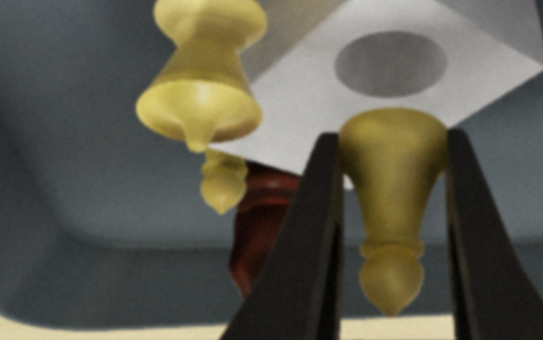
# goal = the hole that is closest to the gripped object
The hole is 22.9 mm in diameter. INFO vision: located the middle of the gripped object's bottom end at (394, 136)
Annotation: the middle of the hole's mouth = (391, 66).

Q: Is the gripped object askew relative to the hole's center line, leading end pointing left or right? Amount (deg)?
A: 4° right
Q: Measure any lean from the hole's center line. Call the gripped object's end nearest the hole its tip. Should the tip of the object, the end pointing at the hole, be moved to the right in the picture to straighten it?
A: No
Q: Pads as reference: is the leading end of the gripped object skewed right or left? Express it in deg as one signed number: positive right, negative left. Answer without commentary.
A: +1
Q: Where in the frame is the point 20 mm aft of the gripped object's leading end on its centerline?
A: (392, 234)
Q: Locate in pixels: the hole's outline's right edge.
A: (447, 63)
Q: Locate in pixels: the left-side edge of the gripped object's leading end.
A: (337, 137)
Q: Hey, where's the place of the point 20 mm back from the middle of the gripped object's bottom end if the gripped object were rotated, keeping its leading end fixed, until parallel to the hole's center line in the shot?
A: (400, 234)
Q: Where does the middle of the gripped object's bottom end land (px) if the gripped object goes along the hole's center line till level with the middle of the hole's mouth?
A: (390, 66)
